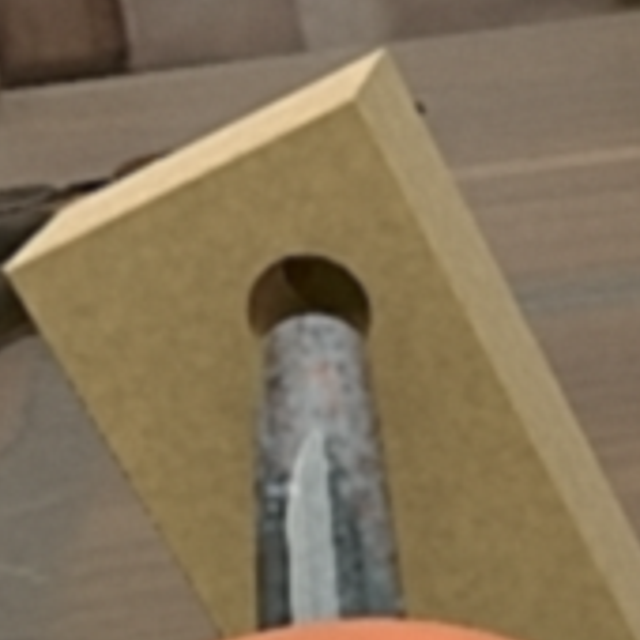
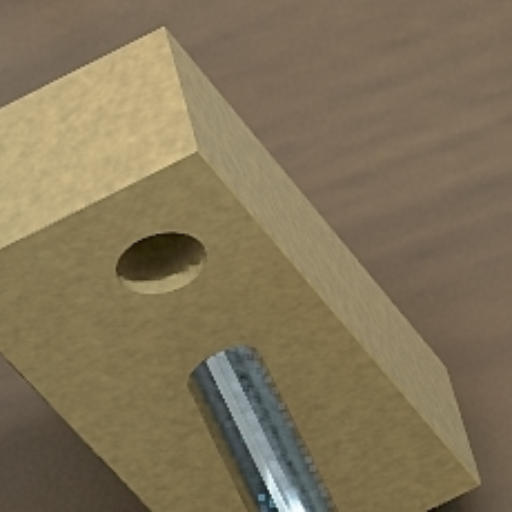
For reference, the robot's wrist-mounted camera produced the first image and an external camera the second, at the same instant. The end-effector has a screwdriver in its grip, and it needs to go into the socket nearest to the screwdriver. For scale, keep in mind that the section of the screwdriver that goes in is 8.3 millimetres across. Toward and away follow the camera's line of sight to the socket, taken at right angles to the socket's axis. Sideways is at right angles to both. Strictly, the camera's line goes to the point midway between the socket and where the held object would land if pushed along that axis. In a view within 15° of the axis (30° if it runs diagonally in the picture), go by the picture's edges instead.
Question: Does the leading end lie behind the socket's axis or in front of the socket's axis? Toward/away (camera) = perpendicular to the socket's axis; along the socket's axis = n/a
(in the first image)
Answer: in front
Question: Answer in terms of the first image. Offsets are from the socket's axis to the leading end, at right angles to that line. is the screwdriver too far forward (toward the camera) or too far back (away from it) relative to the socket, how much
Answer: too far forward, 3.4 mm
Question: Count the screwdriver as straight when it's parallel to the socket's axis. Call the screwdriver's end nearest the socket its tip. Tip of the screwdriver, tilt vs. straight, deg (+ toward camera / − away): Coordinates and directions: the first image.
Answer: 3°
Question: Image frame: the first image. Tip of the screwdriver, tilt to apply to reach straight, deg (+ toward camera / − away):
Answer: -3°
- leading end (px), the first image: (312, 367)
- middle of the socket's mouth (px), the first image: (308, 314)
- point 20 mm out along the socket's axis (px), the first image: (260, 411)
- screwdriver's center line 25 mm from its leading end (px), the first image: (328, 579)
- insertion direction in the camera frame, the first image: [0.15, -0.38, 0.91]
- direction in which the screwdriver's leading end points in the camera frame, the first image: [-0.05, -0.51, 0.86]
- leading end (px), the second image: (223, 369)
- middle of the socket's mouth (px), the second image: (161, 263)
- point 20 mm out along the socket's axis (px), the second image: (199, 408)
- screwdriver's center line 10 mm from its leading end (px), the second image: (261, 447)
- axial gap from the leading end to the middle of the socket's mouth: 17.2 mm
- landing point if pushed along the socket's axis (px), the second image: (190, 245)
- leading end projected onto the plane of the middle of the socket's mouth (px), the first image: (348, 288)
